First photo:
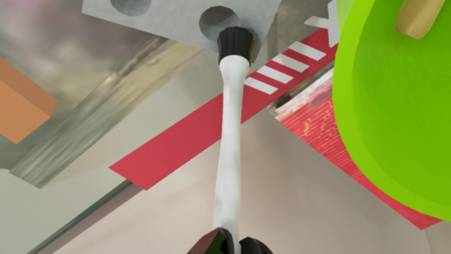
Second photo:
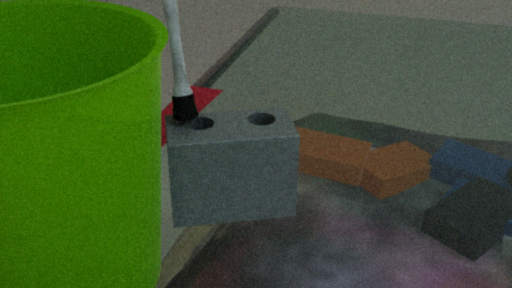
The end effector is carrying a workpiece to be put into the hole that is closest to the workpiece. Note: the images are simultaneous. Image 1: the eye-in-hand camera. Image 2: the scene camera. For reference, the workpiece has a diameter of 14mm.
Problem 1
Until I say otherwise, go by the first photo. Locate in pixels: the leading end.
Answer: (236, 38)
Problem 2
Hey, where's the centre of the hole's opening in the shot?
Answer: (219, 24)
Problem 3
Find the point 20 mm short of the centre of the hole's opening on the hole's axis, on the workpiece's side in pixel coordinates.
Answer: (216, 55)
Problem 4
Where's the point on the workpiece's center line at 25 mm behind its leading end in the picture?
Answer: (233, 91)
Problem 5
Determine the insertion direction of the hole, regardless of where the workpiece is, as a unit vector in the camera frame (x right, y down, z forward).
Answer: [0.05, -0.68, 0.73]
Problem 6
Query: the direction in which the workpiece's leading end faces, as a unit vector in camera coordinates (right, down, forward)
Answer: [0.05, -0.84, 0.55]
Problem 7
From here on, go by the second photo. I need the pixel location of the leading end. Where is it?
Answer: (185, 117)
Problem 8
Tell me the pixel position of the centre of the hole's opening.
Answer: (199, 123)
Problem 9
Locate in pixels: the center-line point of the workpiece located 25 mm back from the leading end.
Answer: (179, 71)
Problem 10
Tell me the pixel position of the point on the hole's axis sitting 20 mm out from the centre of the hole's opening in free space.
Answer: (198, 89)
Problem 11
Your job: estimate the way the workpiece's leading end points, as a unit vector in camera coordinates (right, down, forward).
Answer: [0.10, 0.95, 0.29]
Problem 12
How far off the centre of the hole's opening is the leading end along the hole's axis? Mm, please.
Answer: 3 mm
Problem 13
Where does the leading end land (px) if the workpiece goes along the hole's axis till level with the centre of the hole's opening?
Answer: (186, 122)
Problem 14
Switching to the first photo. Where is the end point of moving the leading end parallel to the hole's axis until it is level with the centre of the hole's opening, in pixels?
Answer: (236, 34)
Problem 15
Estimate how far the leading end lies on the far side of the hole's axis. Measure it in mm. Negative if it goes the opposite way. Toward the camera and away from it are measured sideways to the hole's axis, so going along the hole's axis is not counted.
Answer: +3
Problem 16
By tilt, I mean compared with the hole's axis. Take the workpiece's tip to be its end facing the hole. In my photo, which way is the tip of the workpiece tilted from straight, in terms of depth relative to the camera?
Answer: Toward the camera
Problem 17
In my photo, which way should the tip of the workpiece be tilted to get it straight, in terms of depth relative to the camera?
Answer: Away from the camera
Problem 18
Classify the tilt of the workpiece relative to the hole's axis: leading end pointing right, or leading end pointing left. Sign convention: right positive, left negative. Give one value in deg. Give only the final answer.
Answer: -1
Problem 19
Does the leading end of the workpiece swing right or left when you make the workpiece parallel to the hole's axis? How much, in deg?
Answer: Right, 1°
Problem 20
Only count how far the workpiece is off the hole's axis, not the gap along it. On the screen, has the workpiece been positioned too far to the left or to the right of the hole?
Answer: It has been positioned too far to the right.
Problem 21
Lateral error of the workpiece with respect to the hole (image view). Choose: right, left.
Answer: Right
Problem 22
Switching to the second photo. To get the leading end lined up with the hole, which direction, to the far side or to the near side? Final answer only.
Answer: Near side
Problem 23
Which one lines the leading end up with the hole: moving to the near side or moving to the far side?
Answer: Near side
